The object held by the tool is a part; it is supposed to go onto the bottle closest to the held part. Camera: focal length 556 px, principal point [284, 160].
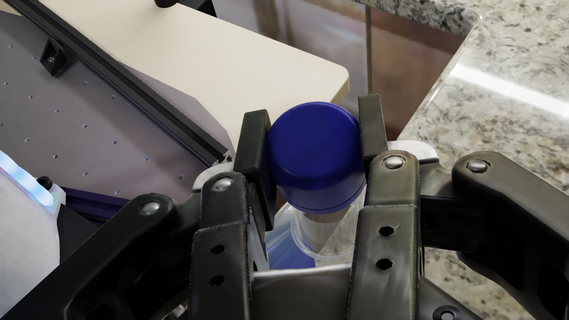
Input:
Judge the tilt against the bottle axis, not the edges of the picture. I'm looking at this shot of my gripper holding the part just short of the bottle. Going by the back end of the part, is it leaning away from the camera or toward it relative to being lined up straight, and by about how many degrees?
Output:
Toward the camera, 5°

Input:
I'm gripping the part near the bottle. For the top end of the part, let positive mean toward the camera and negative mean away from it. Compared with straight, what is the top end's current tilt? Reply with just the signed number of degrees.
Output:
5

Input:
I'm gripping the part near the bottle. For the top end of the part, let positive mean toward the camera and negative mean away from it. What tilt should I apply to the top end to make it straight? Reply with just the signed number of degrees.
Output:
-5

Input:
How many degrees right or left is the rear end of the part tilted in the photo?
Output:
3° left.

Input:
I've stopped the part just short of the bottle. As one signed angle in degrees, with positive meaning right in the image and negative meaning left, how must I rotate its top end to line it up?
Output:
3°

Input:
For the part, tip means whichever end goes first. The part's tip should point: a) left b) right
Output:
a
